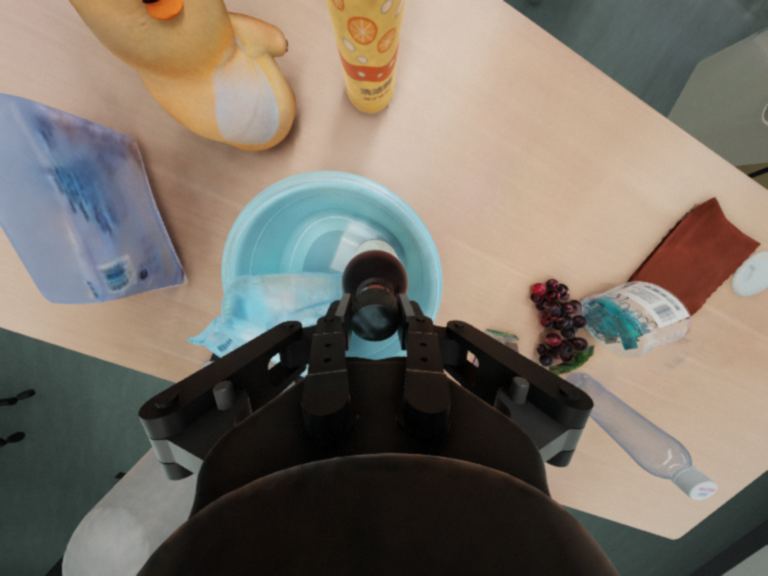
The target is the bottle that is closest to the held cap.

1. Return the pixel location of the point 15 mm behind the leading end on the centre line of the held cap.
(375, 321)

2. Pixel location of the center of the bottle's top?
(375, 296)

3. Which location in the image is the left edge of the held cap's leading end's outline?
(351, 307)

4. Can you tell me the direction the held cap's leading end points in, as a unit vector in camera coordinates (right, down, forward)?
[-0.03, -0.52, 0.85]

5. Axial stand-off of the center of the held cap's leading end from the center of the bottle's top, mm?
36.1 mm

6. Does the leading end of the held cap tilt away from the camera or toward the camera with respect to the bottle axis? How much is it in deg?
Toward, 13.8°

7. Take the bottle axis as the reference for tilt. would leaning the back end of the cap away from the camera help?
no

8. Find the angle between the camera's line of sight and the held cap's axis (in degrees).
36.2°

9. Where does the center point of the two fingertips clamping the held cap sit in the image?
(374, 310)

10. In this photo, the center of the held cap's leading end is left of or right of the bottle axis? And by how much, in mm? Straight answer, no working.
Right, 0.1 mm

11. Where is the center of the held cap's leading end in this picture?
(375, 307)

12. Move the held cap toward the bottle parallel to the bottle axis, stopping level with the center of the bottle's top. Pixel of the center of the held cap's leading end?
(375, 290)

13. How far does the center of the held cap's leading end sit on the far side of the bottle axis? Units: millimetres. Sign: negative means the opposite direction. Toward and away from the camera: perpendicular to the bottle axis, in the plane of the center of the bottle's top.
-5.3
